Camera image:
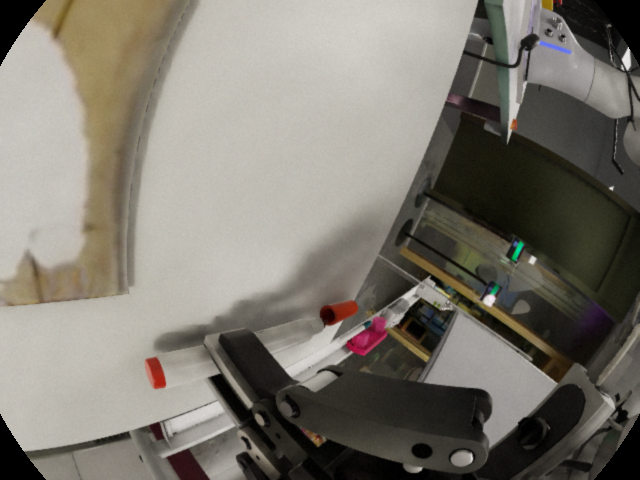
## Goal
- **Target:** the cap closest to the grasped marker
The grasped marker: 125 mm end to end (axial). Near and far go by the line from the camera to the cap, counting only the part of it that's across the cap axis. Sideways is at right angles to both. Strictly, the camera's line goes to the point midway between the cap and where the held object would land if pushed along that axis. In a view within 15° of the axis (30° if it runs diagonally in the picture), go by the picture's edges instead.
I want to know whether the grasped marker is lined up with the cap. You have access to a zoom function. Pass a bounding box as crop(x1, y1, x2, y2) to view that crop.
crop(290, 270, 390, 370)
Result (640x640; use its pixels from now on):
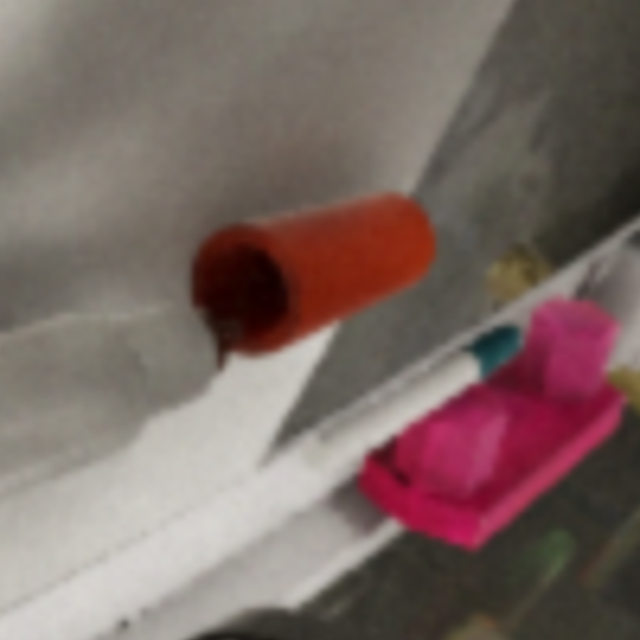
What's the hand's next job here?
Shift the grasped marker 0.0038 m toward the top of the picture and 0.0043 m away from the viewer. Then guide it straight in.
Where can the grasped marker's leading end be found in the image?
(242, 327)
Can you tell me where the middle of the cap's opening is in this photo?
(243, 292)
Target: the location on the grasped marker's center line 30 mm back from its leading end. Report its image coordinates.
(68, 392)
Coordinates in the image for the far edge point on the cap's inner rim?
(205, 306)
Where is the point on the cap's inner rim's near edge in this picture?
(282, 278)
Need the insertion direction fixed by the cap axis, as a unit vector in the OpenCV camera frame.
[0.59, 0.05, 0.81]
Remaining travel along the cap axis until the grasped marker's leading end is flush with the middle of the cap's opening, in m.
0.0082 m
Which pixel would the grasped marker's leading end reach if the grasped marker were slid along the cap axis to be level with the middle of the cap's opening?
(282, 312)
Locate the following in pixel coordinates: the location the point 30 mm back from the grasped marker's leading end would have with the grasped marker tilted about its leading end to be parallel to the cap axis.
(70, 389)
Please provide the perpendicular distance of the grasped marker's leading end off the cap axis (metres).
0.0057 m
